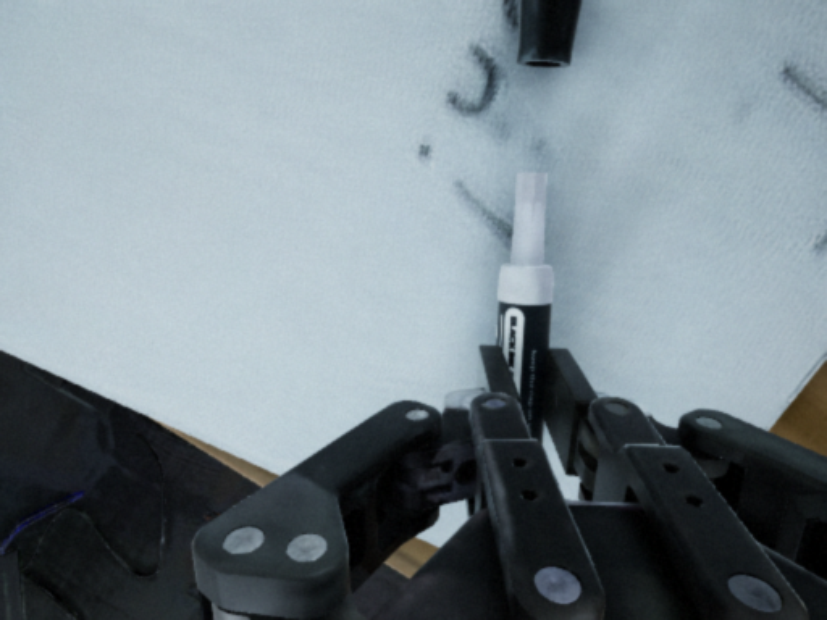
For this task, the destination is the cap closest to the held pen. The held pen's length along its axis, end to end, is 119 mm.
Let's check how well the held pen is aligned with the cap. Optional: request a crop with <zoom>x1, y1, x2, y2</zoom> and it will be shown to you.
<zoom>380, 0, 710, 330</zoom>
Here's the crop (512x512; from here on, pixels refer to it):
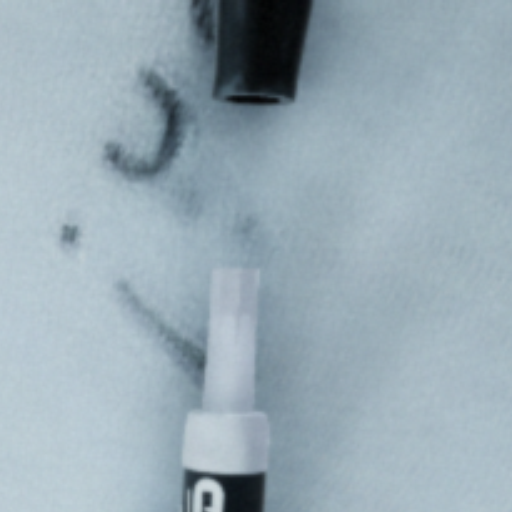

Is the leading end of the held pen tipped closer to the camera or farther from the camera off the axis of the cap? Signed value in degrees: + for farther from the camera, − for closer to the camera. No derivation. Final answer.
+6

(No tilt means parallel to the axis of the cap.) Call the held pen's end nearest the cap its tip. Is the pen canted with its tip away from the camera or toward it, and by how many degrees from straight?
Tip away from the camera, 6°

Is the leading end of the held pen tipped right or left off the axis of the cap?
left

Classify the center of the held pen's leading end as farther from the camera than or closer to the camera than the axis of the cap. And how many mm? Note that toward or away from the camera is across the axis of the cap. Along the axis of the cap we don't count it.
Hard to tell from this view: probably between 9.0 mm closer and 5.0 mm farther. A closer look or another angle would help.
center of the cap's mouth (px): [252, 99]
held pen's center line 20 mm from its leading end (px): [229, 374]
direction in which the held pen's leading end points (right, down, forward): [0.02, -0.98, -0.18]
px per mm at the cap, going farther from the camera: 0.8
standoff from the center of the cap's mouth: 30.3 mm
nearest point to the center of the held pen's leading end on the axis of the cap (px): [230, 268]
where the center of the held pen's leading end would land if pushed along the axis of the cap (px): [258, 97]
